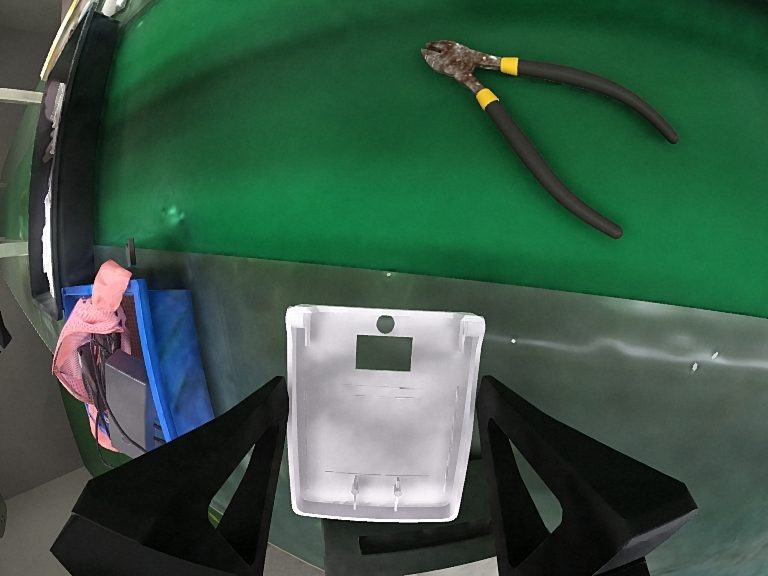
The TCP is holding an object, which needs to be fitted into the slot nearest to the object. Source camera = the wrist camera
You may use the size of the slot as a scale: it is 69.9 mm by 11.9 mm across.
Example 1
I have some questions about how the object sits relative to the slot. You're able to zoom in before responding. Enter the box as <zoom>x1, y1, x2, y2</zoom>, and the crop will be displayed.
<zoom>110, 106, 580, 576</zoom>
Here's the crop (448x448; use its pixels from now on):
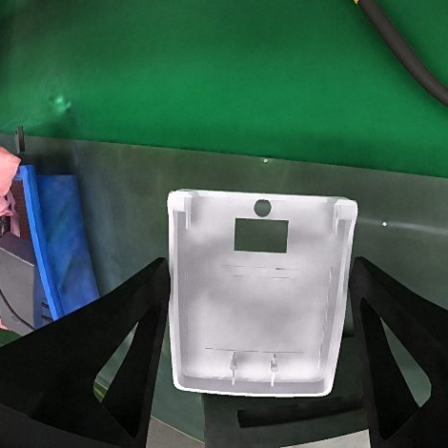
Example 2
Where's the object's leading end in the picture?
x=252, y=389
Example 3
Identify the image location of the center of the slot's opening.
x=307, y=410
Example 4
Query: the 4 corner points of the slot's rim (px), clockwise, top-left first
x=236, y=410, x=364, y=390, x=373, y=405, x=239, y=428
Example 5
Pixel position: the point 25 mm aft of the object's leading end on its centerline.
x=255, y=345
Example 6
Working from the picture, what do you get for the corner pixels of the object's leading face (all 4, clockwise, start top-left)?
x=180, y=377, x=324, y=383, x=328, y=396, x=175, y=389
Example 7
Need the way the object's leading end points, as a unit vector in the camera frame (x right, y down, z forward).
[-0.05, 1.00, 0.06]
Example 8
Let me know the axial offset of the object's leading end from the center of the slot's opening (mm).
24.3
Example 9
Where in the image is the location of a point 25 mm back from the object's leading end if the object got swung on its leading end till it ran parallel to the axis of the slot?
x=255, y=348
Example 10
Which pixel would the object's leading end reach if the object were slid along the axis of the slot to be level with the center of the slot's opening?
x=250, y=421
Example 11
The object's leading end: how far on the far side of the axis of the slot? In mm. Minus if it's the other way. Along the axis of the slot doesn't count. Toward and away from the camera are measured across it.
-11.6
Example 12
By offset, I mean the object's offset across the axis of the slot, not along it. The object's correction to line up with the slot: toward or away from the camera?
Away
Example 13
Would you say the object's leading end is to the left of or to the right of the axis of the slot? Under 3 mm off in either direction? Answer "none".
Left
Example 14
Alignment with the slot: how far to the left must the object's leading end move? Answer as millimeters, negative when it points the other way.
-26.9
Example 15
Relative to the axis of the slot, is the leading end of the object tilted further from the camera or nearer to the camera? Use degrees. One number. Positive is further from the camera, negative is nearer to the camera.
-5.8
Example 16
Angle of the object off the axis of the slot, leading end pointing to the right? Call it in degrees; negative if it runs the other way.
1.1
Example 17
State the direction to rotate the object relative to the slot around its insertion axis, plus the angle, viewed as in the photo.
counterclockwise, 10.2°
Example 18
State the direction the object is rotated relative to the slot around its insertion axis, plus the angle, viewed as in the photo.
clockwise, 10.2°
